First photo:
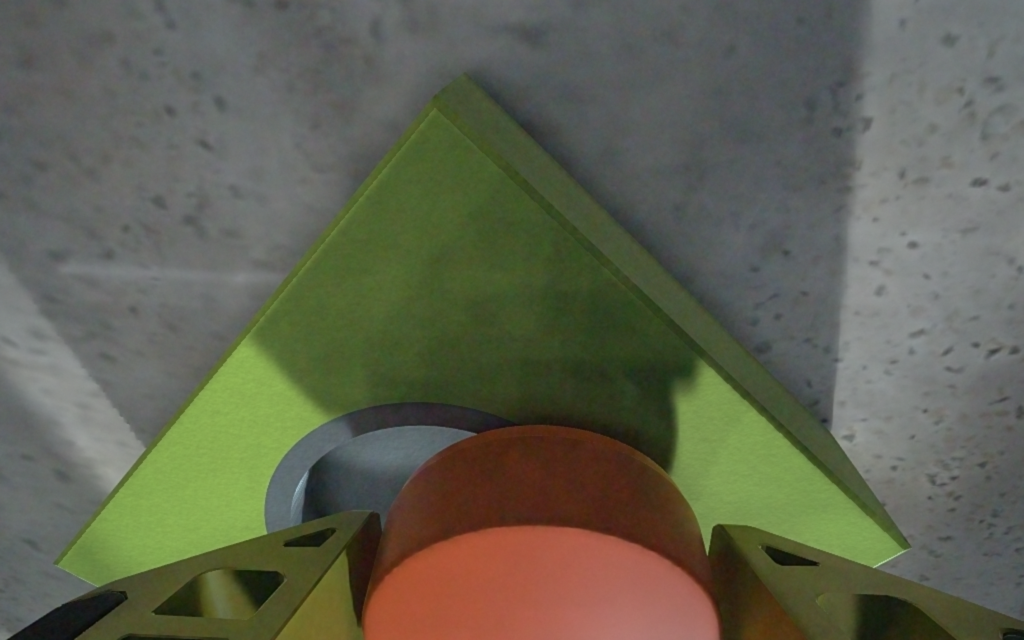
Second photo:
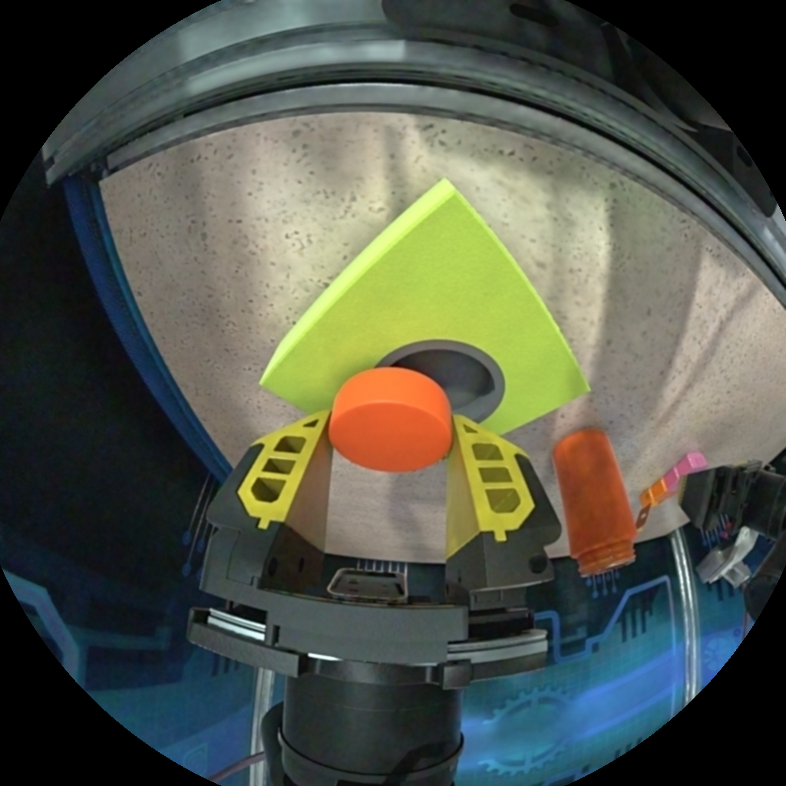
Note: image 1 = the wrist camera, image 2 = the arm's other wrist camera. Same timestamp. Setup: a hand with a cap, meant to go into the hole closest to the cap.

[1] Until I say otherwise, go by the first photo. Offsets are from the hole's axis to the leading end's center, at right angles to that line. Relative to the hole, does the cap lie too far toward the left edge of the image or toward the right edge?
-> It lies too far toward the right edge.
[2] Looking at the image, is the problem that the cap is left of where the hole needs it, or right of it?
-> It's right of it.
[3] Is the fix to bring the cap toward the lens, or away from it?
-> Away from the lens, 7.9 mm.
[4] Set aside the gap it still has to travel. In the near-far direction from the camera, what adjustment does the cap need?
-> Move it farther from the camera.
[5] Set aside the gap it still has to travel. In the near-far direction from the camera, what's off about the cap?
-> It's too near the camera.
